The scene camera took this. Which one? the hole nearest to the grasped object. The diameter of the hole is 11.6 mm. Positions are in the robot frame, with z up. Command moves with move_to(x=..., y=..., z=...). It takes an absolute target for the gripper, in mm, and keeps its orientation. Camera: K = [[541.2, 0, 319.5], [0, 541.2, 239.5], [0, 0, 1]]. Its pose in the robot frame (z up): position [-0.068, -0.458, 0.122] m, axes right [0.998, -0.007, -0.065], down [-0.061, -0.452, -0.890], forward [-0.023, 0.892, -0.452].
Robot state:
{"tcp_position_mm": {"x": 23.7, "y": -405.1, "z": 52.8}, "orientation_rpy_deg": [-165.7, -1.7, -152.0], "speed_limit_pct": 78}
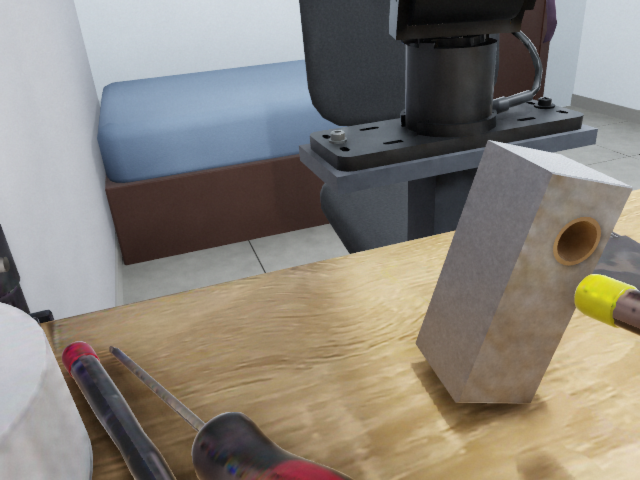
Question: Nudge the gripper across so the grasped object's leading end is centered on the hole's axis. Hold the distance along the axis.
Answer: move_to(x=29.5, y=-403.6, z=59.5)
